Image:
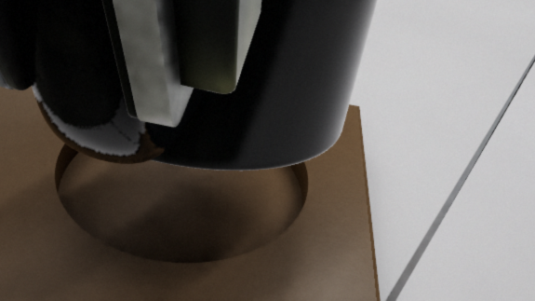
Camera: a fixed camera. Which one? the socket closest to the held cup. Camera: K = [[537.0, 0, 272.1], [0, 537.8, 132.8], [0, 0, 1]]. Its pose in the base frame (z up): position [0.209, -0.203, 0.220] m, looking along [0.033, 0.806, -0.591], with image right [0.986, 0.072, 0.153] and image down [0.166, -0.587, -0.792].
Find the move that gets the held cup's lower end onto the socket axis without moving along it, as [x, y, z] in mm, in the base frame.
[-3.8, 11.7, 0.0]
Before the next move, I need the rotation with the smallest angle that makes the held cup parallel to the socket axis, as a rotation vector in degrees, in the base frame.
[12, -1, 0]
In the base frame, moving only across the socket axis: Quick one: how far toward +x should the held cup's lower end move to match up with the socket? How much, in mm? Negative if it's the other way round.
-3.8
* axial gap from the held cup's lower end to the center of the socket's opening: 34.9 mm
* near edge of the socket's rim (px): [178, 262]
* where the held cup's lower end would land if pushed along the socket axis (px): [191, 189]
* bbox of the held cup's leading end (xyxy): [43, 51, 340, 173]
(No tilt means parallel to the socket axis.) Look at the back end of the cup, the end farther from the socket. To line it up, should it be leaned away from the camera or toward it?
Toward it
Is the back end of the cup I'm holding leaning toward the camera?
No.
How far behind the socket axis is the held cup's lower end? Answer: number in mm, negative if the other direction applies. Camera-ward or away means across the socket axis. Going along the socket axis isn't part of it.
-12.1
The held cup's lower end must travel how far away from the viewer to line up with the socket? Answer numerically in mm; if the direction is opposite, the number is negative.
+12.1
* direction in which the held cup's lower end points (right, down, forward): [-0.19, 0.89, 0.41]
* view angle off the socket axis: 49°
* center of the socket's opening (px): [187, 164]
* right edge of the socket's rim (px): [307, 173]
